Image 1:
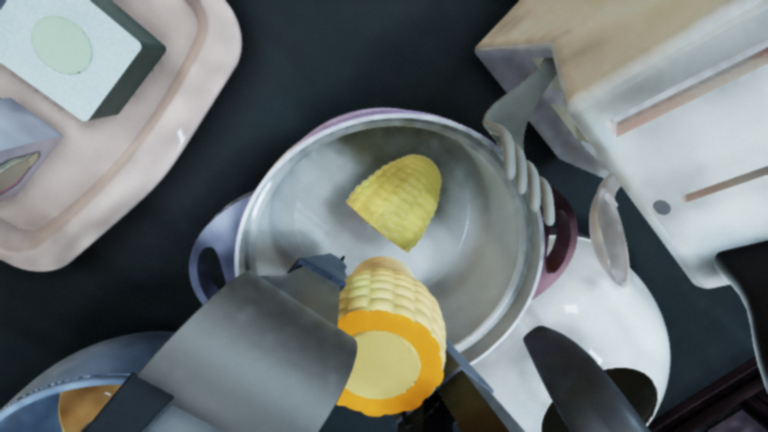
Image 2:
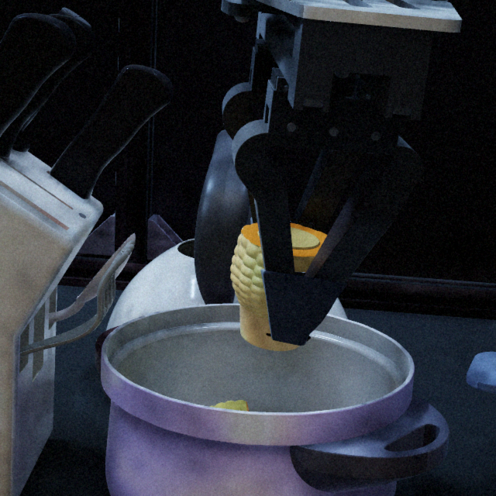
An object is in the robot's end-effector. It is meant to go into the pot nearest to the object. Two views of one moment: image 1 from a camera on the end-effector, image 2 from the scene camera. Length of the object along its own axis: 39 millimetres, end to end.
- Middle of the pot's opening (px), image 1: [395, 271]
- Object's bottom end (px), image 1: [382, 284]
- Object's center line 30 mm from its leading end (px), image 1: [378, 344]
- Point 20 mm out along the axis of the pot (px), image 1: [405, 303]
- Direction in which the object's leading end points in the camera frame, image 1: [0.03, -0.37, 0.93]
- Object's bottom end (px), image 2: [270, 337]
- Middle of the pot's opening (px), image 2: [258, 353]
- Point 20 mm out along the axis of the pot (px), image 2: [260, 300]
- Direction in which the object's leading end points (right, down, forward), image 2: [-0.16, 0.93, 0.34]
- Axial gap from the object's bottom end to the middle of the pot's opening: 7.6 mm
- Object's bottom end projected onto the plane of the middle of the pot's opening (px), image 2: [269, 357]
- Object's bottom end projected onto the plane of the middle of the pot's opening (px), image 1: [379, 273]

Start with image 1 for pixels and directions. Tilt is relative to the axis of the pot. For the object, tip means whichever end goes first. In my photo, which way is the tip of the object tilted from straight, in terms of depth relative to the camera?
Away from the camera

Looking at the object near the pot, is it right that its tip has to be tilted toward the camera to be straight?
Yes

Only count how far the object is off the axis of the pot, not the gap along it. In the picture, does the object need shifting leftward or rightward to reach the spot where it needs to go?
It needs shifting rightward.

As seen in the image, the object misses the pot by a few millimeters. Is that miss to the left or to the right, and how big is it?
To the left, 5.7 mm

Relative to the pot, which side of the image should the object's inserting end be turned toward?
Left

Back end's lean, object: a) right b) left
b

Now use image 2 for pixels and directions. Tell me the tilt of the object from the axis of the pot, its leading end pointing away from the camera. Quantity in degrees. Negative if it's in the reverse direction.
6.4
